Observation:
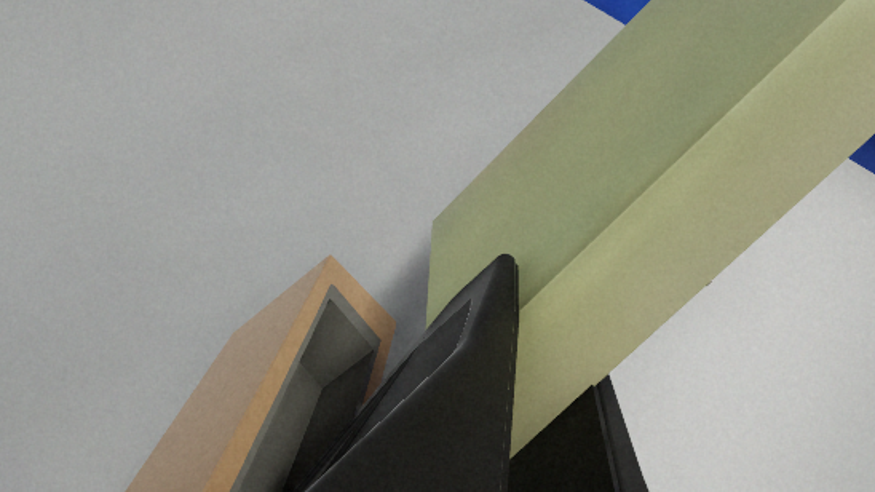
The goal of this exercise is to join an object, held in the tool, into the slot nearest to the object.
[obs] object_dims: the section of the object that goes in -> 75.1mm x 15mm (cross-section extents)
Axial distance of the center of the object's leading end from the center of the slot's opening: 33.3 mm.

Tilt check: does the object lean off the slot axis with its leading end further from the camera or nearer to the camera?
nearer

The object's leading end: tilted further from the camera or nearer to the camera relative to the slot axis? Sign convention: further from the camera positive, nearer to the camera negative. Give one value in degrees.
-2

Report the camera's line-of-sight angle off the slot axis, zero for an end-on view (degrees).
56°

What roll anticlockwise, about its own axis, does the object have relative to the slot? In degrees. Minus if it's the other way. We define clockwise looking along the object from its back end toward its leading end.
1

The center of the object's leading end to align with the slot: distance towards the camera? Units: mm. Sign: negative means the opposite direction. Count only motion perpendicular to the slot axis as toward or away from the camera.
5.4

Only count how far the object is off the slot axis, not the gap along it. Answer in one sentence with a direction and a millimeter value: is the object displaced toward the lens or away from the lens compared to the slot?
It is displaced 5.4 mm away from the lens.

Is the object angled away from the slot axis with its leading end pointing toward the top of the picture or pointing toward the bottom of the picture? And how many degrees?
down, 5°

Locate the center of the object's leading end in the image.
(454, 316)

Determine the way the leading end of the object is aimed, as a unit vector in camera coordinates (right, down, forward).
[-0.72, 0.68, 0.13]

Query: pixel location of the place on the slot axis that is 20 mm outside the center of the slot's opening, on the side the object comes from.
(391, 365)

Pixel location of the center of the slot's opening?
(313, 424)

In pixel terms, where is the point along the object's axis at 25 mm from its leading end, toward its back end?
(551, 226)

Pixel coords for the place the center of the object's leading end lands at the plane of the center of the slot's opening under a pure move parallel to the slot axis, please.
(326, 413)
